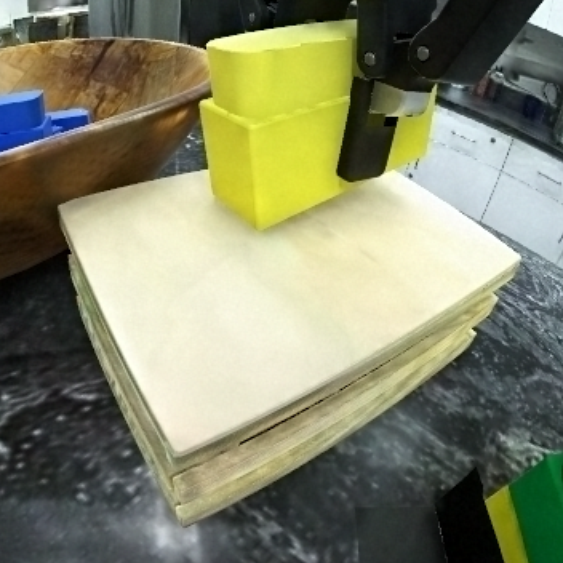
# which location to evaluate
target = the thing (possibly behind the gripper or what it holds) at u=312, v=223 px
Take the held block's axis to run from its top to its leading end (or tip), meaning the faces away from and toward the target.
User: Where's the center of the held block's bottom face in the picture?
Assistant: [330, 169]
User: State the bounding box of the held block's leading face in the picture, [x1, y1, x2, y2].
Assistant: [210, 130, 427, 232]
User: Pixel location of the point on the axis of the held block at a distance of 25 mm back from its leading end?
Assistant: [332, 113]
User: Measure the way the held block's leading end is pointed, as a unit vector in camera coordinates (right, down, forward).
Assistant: [0.09, 0.67, 0.74]
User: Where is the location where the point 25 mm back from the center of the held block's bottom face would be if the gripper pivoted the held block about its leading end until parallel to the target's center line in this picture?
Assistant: [342, 112]
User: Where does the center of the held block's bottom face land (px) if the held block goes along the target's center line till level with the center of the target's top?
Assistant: [325, 191]
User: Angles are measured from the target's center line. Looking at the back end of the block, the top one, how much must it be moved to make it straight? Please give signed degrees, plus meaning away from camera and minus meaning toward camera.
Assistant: +8°
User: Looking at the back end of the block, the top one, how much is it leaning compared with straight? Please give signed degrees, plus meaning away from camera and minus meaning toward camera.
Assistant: -8°
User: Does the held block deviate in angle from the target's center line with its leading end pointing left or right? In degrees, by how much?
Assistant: 8° right
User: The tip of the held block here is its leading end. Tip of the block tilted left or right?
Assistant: Right
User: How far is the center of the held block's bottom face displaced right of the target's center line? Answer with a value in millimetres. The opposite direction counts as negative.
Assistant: 2.5
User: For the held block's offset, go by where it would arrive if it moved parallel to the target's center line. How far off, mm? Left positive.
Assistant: -2.5 mm
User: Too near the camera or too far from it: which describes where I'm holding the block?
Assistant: Too far from it.
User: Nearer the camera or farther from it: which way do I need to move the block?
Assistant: Nearer the camera.
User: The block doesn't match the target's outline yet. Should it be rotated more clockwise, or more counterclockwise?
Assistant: It should be rotated more clockwise.
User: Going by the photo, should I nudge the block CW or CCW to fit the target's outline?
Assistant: Nudge it 2° CW.
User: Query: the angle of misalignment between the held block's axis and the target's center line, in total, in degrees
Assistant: 11
